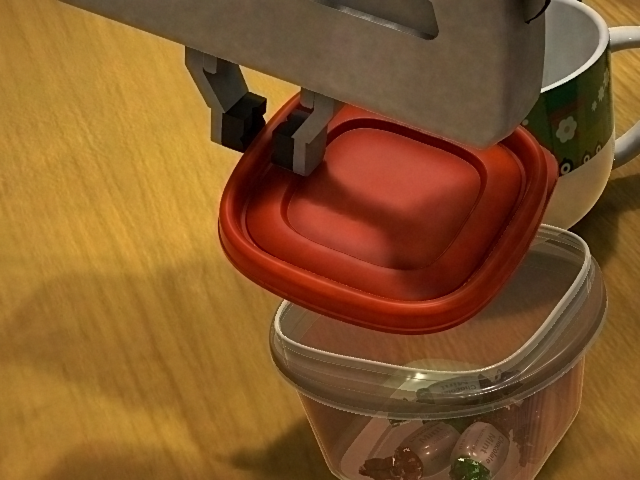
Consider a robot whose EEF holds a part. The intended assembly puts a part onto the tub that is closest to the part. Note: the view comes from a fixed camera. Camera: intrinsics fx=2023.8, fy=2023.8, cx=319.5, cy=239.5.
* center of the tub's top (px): (432, 285)
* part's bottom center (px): (391, 204)
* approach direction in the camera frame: [0.16, 0.85, 0.51]
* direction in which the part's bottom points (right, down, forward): [0.03, 0.66, 0.75]
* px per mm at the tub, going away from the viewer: 1.4
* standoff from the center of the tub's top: 24.8 mm
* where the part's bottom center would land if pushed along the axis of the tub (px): (400, 260)
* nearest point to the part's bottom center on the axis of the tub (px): (424, 228)
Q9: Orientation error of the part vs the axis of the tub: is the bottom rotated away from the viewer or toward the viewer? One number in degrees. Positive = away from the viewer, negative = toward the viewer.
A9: 18
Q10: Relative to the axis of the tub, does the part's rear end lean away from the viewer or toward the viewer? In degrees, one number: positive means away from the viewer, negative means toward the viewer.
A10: -18
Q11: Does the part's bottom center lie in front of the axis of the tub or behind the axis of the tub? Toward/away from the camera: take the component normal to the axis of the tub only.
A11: behind
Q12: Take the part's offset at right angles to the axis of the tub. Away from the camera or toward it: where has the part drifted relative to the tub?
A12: Away from it
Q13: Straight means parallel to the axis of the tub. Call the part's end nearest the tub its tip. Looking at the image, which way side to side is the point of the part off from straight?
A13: Left
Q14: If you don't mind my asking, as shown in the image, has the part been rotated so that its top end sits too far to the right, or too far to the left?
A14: Its top end sits 6° too far to the right.
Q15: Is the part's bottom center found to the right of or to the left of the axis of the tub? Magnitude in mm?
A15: 10.8 mm left
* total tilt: 19°
